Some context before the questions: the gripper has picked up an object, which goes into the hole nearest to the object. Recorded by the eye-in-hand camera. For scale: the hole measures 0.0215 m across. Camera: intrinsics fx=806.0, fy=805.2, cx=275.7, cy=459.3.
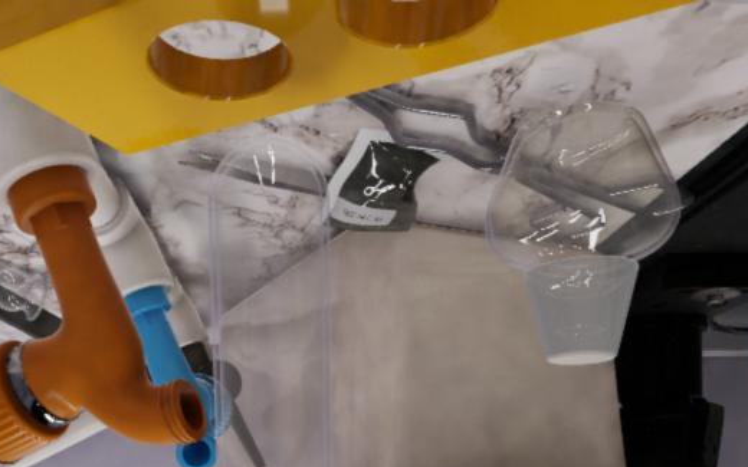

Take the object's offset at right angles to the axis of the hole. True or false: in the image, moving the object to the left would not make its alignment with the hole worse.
True
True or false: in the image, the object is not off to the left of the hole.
True
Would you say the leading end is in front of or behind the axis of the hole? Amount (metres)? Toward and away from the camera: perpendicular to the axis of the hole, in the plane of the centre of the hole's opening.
behind, 0.0047 m
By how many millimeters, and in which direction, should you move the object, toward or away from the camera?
4.7 mm toward the camera
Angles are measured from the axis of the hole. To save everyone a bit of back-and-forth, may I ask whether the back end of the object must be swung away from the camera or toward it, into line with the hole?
Toward
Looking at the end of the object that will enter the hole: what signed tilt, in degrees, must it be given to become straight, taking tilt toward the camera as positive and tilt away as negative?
-11°
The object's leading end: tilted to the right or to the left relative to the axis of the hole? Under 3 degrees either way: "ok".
ok
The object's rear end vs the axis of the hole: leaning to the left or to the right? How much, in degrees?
right, 2 degrees
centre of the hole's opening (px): [219, 63]
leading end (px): [267, 139]
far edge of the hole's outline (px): [221, 99]
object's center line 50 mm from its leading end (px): [274, 449]
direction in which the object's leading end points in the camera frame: [-0.02, -0.99, -0.14]
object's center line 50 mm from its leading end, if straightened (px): [266, 451]
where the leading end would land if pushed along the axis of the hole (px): [267, 80]
